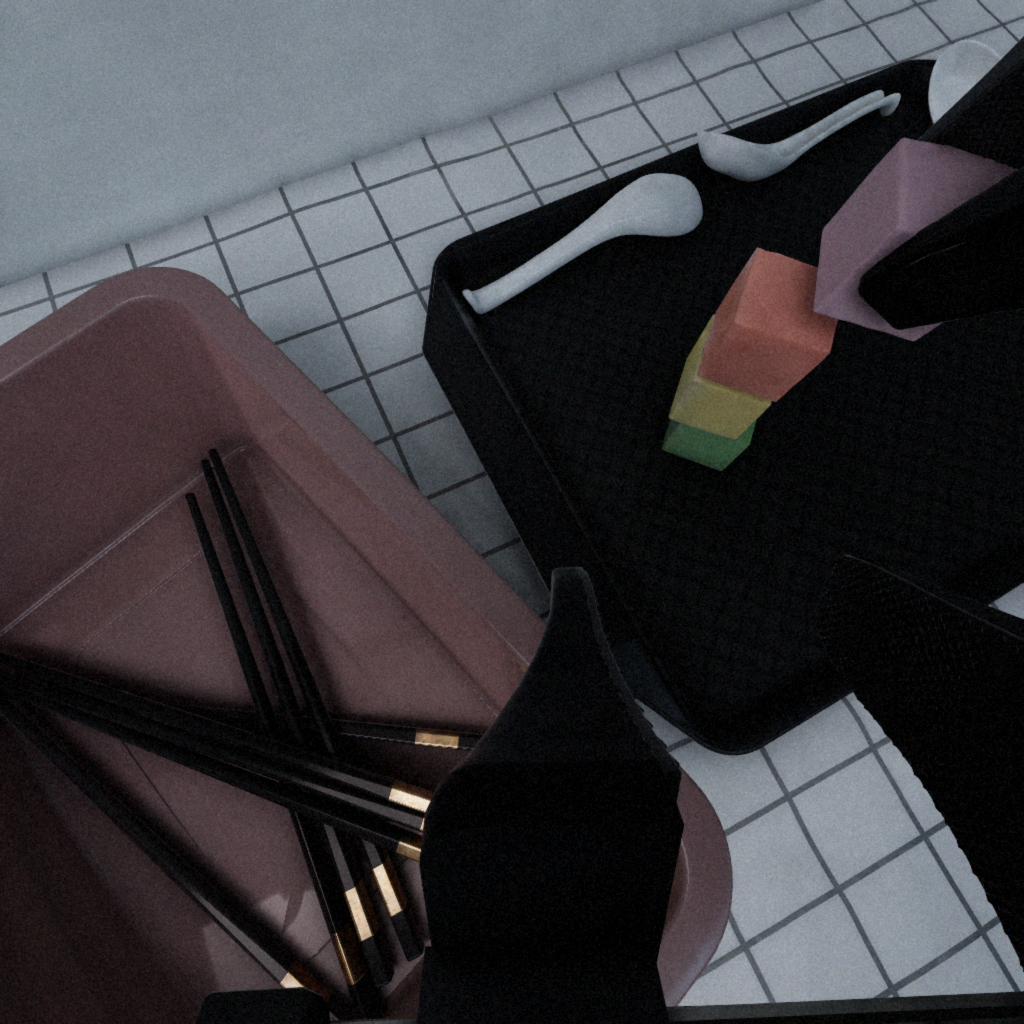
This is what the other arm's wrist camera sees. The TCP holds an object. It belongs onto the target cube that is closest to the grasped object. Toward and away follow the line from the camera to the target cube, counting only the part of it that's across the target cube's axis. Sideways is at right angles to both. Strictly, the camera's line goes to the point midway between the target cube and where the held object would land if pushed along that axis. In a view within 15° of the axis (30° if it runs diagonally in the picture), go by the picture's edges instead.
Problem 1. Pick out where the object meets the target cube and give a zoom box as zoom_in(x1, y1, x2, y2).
zoom_in(604, 30, 1024, 450)
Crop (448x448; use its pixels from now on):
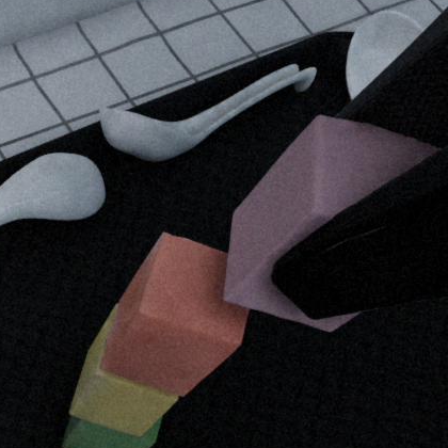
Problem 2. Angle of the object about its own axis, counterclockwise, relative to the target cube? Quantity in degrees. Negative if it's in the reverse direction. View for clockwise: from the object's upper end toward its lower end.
5
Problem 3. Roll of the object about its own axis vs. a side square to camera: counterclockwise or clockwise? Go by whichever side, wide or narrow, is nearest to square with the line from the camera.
counterclockwise
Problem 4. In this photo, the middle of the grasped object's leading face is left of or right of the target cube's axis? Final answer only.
right
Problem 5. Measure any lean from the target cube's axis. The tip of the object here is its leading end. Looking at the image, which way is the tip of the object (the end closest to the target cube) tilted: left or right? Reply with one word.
left
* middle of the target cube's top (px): [201, 285]
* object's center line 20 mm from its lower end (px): [335, 220]
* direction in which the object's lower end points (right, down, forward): [-0.09, 0.27, 0.96]
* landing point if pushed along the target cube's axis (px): [249, 302]
